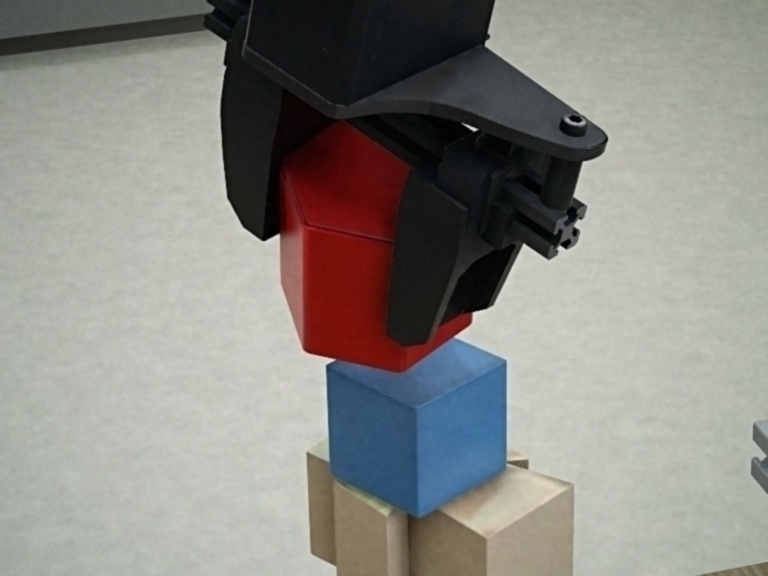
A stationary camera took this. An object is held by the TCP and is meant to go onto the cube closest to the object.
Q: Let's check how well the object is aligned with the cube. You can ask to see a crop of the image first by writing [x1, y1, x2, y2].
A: [120, 10, 590, 480]
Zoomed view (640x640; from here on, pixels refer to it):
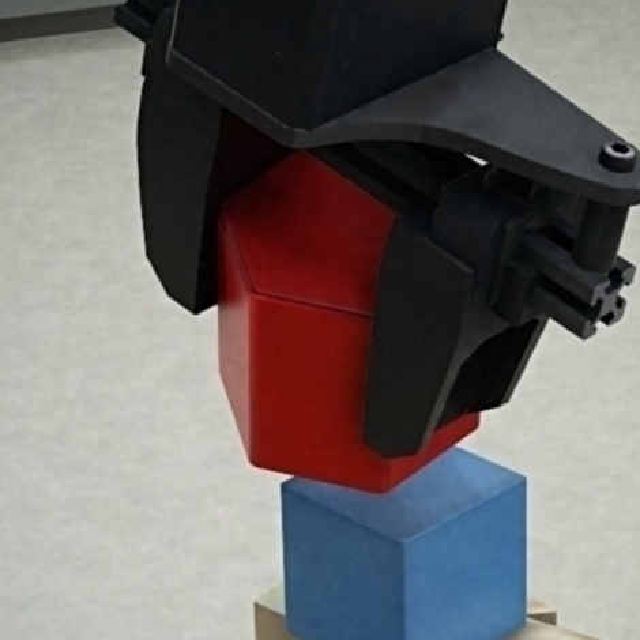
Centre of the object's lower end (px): (348, 399)
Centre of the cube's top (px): (403, 479)
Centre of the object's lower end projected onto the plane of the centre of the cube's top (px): (351, 486)

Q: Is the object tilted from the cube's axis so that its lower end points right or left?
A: Left

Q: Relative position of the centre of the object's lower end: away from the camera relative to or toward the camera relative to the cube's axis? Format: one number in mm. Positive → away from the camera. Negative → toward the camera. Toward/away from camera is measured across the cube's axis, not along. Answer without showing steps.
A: -2.2

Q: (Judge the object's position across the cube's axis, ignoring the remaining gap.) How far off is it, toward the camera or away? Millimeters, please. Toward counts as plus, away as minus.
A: +2.2 mm

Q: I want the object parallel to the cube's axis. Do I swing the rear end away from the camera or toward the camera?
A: Away
